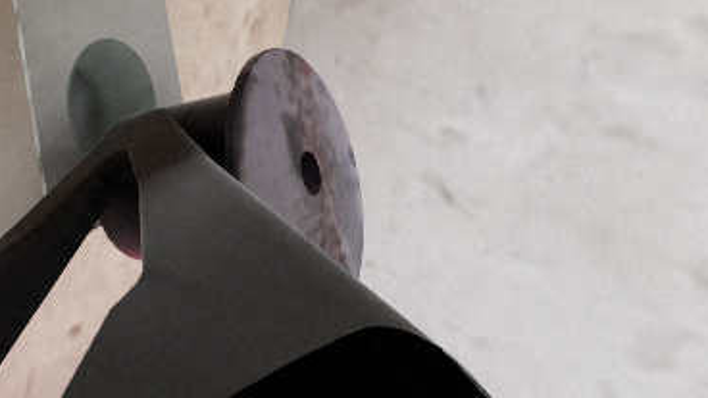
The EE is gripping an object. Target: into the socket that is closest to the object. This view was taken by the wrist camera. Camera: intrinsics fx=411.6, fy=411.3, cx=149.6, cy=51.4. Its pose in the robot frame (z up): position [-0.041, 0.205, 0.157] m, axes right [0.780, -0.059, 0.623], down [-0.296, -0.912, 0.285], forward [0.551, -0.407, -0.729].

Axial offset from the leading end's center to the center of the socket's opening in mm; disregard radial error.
9 mm
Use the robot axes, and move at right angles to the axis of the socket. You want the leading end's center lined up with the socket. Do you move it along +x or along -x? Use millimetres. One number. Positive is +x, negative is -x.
9
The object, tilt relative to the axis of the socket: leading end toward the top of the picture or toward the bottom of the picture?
down
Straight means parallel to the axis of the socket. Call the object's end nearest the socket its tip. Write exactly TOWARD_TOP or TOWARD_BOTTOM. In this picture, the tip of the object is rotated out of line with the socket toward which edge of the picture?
TOWARD_BOTTOM
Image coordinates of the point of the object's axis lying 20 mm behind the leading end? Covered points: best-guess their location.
[208, 179]
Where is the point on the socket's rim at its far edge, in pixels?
[156, 106]
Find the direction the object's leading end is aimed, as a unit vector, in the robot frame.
[-0.26, -0.46, -0.85]
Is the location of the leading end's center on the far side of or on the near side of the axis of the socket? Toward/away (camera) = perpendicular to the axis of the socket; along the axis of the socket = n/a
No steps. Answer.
near side
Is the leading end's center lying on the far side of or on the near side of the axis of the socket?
near side
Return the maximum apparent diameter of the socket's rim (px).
137
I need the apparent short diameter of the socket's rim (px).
88
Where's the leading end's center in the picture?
[145, 183]
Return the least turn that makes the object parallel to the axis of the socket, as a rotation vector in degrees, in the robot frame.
[6, 5, -5]
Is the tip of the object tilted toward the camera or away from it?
away
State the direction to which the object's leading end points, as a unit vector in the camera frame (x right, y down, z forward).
[-0.71, 0.25, 0.66]
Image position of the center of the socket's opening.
[117, 104]
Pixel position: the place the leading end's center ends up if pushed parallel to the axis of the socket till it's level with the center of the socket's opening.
[117, 182]
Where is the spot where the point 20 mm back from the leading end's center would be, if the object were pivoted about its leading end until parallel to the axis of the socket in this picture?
[215, 183]
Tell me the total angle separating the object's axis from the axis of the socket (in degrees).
9
